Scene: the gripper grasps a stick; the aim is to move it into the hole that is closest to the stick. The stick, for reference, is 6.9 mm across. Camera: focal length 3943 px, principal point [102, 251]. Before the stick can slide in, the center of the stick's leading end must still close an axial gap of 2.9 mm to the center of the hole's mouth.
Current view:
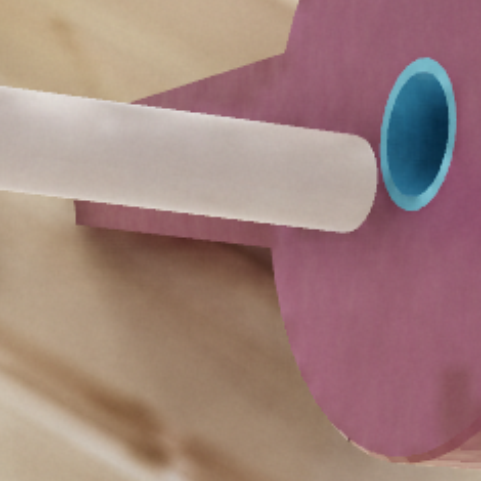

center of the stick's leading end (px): [354, 184]
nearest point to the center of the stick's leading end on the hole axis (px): [381, 130]
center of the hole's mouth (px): [417, 134]

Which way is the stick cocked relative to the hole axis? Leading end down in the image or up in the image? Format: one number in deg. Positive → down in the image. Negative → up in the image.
1

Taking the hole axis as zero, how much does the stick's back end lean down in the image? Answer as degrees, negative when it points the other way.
-1
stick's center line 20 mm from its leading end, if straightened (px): [100, 155]

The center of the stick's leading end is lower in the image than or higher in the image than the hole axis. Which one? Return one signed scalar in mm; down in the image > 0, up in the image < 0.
4

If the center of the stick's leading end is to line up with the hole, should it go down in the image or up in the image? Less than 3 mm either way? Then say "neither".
up
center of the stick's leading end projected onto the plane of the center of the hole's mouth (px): [389, 188]
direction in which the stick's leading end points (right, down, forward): [0.89, 0.11, 0.44]
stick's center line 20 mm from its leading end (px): [104, 151]

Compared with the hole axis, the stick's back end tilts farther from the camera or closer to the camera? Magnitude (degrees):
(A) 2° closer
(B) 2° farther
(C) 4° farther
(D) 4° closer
A

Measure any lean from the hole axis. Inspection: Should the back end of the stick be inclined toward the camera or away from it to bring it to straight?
The back end should be inclined 2° away from the camera.
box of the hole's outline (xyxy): [386, 71, 449, 197]

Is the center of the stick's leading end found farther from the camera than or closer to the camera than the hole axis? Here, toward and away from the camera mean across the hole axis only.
farther
